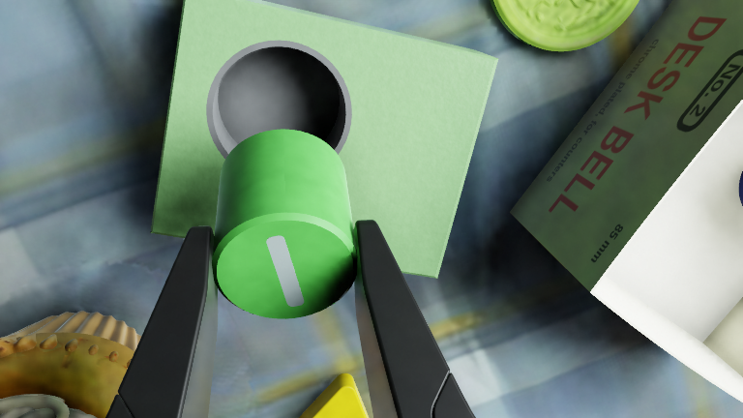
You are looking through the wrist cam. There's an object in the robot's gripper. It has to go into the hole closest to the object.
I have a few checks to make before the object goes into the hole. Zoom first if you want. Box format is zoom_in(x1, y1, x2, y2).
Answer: zoom_in(120, 0, 510, 390)
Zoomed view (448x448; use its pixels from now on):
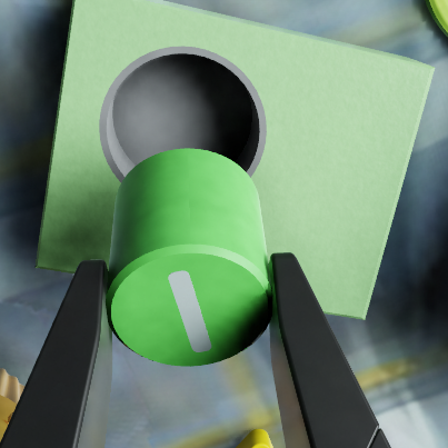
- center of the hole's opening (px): (184,131)
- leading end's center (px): (188,206)
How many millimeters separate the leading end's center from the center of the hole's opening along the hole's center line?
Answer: Unclear from nearly end-on: roughly 6 to 24 mm. A look from the side would settle it.
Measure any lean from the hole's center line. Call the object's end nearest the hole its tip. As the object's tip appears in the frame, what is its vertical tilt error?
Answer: Tip tilted up
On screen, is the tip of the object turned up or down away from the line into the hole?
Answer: up
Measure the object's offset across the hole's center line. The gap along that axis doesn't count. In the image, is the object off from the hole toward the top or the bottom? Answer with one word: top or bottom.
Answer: bottom
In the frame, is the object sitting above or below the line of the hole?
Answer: Below
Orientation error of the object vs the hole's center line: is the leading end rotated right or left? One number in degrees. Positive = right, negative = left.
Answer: 1
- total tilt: 20 deg
